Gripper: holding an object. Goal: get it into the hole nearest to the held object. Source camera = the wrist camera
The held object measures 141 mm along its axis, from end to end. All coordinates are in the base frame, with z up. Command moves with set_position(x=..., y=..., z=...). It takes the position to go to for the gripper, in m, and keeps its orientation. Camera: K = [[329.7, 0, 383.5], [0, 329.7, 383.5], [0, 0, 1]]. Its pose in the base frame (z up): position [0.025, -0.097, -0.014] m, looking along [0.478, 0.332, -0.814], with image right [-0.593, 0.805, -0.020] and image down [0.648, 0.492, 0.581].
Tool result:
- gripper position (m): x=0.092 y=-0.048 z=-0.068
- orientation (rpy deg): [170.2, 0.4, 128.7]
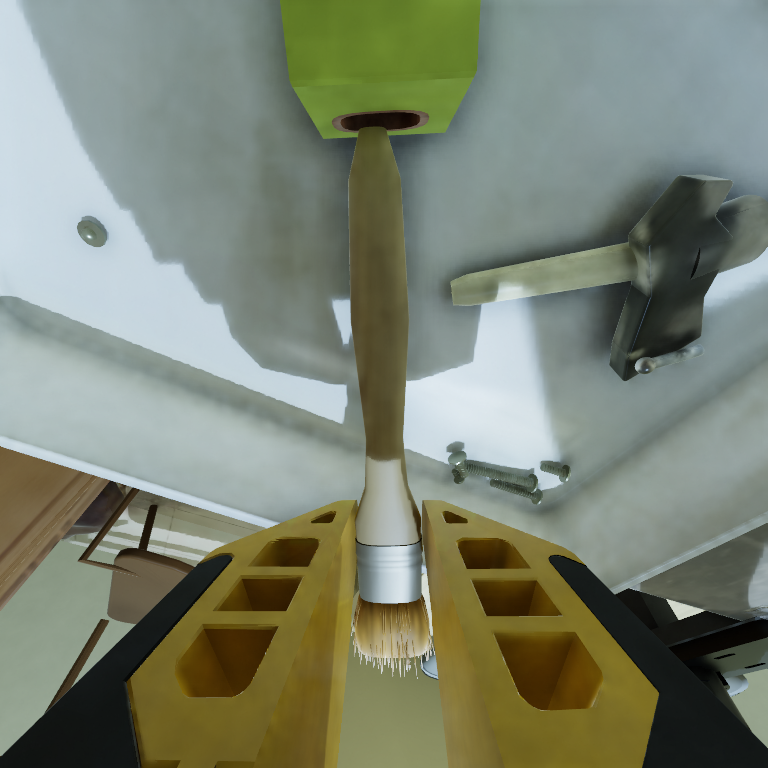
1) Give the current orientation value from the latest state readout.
[170.2, 0.4, 128.7]
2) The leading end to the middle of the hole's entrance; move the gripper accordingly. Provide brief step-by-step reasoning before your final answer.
Now at x=0.092 y=-0.048 z=-0.068
Move by x=-0.002 y=0.000 z=-0.003
x: 0.092 - 0.002 = 0.090
y: -0.048 + 0.000 = -0.048
z: -0.068 - 0.003 = -0.071
So: set_position(x=0.090, y=-0.048, z=-0.071)
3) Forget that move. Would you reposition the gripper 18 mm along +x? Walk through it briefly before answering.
Now at x=0.092 y=-0.048 z=-0.068
Move by x=0.018 y=0.000 z=0.000
x: 0.092 + 0.018 = 0.110
y: -0.048 + 0.000 = -0.048
z: -0.068 + 0.000 = -0.068
So: set_position(x=0.110, y=-0.048, z=-0.068)
